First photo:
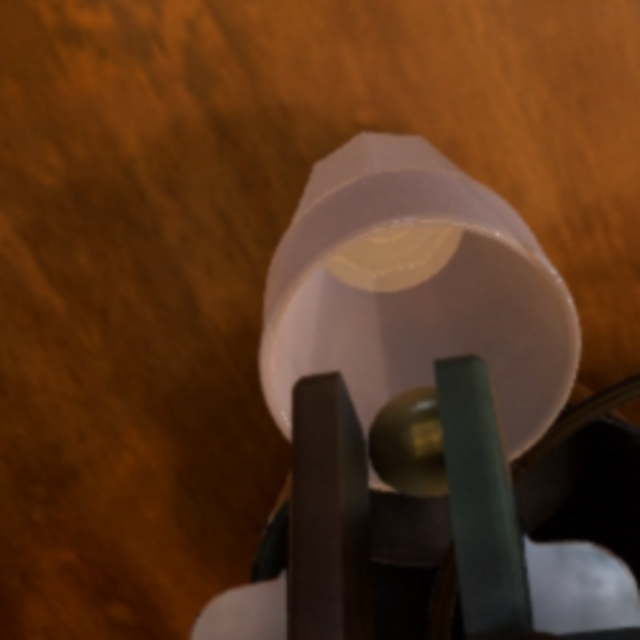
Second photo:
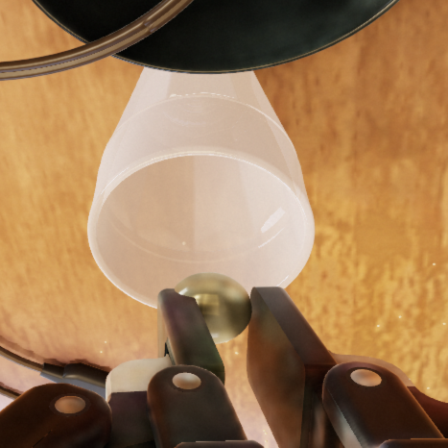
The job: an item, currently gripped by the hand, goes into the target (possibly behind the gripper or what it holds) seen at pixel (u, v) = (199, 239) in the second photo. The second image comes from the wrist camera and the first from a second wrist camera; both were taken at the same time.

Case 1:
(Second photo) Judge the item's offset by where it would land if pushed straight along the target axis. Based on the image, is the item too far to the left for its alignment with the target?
No

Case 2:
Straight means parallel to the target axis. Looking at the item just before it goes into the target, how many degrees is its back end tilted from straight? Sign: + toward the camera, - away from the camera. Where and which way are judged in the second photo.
+3.0°

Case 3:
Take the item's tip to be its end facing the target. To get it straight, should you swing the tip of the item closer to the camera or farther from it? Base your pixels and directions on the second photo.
closer

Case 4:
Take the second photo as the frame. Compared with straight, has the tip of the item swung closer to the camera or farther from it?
farther
